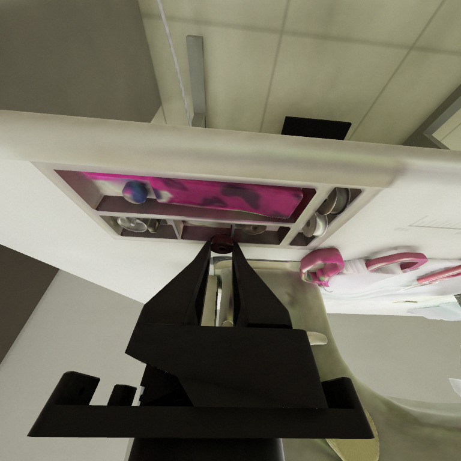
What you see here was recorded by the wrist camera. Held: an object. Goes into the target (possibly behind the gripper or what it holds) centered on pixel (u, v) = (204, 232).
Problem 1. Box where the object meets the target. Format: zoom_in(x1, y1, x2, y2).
zoom_in(110, 150, 270, 310)
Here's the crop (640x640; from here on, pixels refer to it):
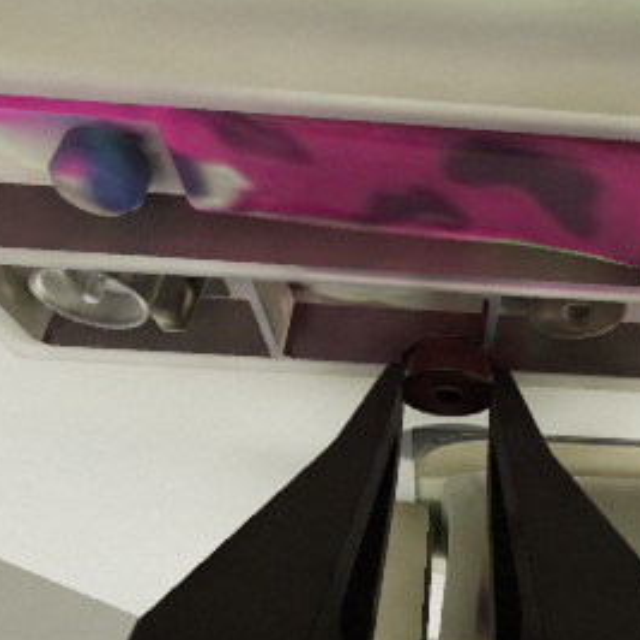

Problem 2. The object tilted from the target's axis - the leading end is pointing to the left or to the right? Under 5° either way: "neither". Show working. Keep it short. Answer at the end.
Leading end at (449, 360)
10 mm back along its center line: (446, 402)
If it were straight, that would be at (447, 402)
The difference has a component of 0.8 px to the left
At about 4.8 px/mm, that's 0.8 / 4.8 = 0.2 mm
Its tail end leans asin(0.2 / 10) = 1° that way, so its leading end points to the right
Answer: neither

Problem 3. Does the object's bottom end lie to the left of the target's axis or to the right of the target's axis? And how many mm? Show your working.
Leading end at (449, 360), target at (377, 328)
Gap along the axis ≈ 0.8 mm
Pushed straight in, it lands at (450, 357)
Its miss has a component of 74.7 px to the right
Scale that way ≈ 4.77 px/mm
Offset = 74.7 / 4.77 = 15.7 mm
Answer: Right, 15.7 mm

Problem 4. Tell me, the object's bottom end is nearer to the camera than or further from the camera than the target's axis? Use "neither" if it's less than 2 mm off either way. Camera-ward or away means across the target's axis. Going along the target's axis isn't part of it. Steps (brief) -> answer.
Leading end at (449, 360), target at (377, 328)
Gap along the axis ≈ 0.8 mm
Pushed straight in, it lands at (450, 357)
Its miss has a component of 21.8 px further from the camera
Scale that way ≈ 2.44 px/mm
Offset = 21.8 / 2.44 = 8.9 mm
Answer: Further
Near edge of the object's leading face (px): (454, 335)
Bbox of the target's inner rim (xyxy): [250, 279, 491, 369]
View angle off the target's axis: 58°
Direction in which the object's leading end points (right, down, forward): [0.04, -0.83, 0.56]
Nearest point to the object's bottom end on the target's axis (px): (377, 332)
